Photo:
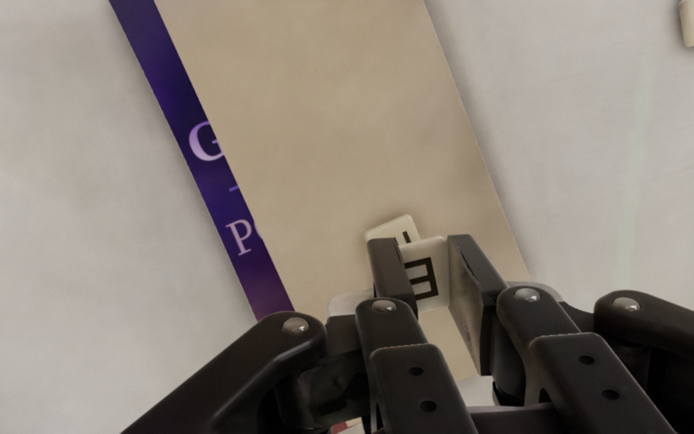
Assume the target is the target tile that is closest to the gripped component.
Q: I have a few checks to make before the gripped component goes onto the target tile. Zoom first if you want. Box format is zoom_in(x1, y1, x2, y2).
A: zoom_in(310, 170, 480, 340)
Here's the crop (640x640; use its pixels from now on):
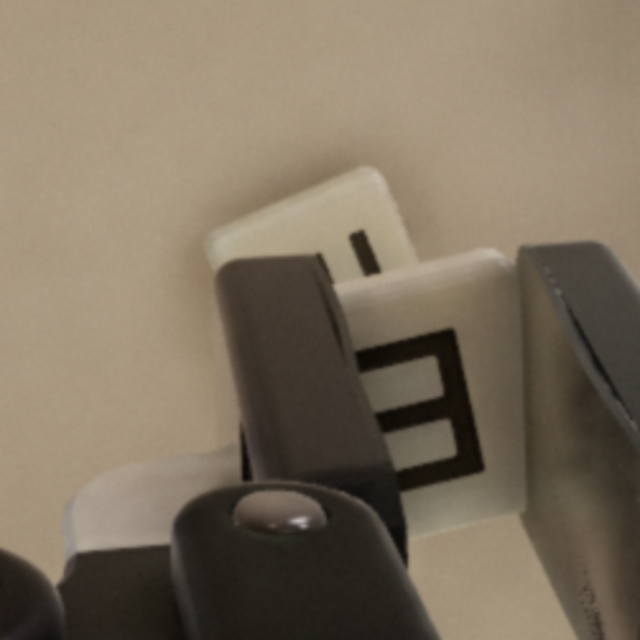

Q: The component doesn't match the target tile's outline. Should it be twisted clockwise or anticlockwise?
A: anticlockwise

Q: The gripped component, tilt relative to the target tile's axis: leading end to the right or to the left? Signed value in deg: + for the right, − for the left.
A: 0

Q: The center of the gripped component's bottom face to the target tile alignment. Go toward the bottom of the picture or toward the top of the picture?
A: Down

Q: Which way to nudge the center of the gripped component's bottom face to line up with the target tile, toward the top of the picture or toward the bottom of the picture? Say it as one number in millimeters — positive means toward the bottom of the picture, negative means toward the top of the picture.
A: 3.2

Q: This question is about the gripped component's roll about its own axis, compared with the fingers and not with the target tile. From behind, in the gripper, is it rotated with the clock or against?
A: against

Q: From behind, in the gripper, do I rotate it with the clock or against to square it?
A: with

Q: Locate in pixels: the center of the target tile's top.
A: [327, 291]

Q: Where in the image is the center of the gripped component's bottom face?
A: [404, 395]

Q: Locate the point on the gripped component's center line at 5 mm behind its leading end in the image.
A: [416, 411]

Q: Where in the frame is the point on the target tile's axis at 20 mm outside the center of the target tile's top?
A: [357, 332]

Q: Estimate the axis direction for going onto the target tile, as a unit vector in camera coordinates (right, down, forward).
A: [-0.06, -0.14, 0.99]

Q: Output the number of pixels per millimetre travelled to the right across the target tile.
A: 9.9

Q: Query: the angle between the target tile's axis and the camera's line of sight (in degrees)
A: 13

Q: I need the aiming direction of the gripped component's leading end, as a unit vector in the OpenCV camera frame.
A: [-0.06, -0.13, 0.99]

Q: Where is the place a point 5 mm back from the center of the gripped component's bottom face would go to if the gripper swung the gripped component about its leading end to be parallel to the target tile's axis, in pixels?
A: [416, 411]
